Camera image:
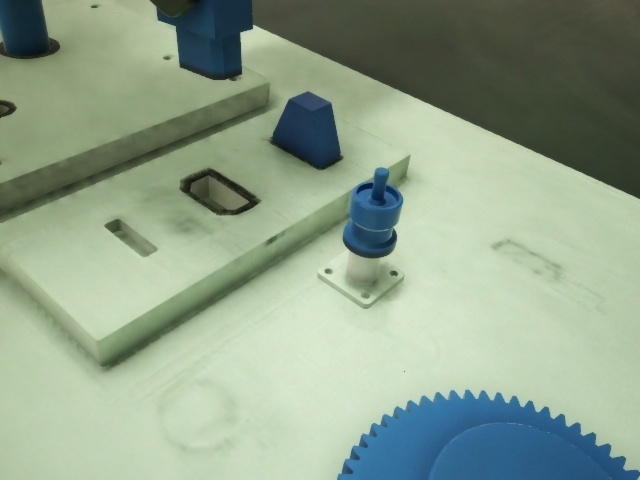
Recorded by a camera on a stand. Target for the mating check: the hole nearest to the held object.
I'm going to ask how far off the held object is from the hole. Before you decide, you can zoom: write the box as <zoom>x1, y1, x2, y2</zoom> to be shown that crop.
<zoom>50, 0, 400, 350</zoom>
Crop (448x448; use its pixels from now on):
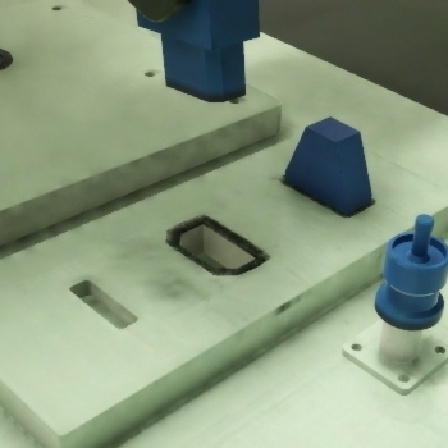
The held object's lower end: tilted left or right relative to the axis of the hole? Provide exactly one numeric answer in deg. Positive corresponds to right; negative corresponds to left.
3
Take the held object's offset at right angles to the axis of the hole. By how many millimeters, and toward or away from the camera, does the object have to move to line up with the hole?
2 mm toward the camera.
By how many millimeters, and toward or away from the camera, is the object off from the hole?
2 mm away from the camera.
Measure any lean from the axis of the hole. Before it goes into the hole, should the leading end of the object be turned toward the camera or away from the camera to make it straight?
away
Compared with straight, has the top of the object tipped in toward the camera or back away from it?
It has tipped 6 degrees back away from the camera.
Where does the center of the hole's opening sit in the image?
(213, 247)
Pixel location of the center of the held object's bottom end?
(202, 89)
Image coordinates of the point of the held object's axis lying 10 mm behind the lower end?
(198, 36)
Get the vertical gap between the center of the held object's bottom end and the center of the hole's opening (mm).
36
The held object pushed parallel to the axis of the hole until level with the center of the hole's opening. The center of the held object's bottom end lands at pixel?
(205, 241)
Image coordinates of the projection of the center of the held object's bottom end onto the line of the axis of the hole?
(211, 94)
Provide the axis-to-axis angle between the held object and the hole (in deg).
6
